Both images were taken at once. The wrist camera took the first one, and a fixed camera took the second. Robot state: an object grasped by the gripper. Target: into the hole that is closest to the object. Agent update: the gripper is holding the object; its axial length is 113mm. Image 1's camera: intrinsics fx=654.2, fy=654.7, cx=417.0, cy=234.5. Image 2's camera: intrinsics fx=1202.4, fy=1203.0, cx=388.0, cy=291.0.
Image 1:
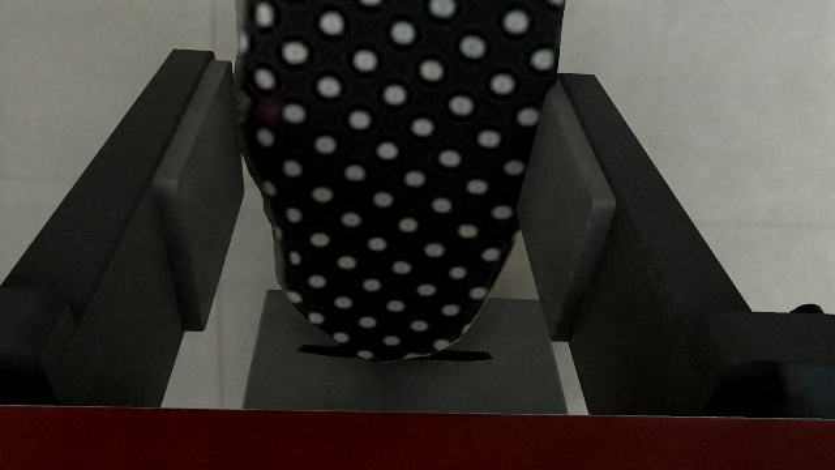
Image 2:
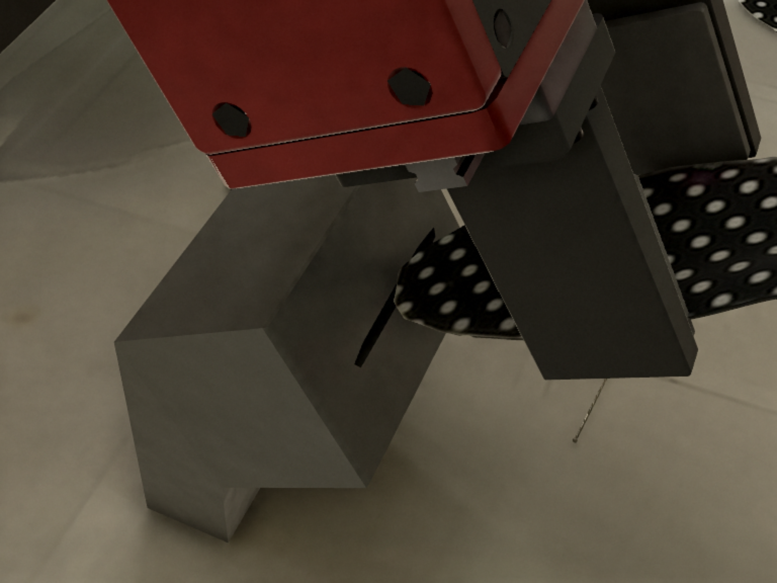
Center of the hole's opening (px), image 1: (395, 353)
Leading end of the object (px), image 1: (384, 360)
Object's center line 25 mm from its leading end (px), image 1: (388, 284)
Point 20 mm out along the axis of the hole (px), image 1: (401, 295)
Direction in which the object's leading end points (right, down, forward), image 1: [-0.07, 0.77, 0.64]
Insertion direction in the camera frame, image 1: [-0.08, 0.76, 0.64]
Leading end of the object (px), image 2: (399, 275)
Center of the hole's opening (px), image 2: (397, 293)
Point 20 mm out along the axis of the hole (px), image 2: (474, 285)
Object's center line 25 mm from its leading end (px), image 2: (497, 263)
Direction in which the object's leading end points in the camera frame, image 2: [-0.83, 0.09, 0.55]
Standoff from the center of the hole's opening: 0.7 mm
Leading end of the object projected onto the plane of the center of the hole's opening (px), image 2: (396, 276)
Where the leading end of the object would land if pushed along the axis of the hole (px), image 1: (384, 362)
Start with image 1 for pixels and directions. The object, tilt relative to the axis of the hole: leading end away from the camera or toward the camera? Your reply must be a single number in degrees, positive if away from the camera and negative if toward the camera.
0
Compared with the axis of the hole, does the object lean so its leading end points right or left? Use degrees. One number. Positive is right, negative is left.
1
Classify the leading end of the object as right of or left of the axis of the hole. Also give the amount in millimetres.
Left, 2.6 mm
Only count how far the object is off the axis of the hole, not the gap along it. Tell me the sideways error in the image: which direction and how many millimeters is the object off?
Left, 2.6 mm
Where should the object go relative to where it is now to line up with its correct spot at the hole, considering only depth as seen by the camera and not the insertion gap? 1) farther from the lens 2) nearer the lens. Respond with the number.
1
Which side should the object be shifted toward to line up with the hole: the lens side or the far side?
the far side
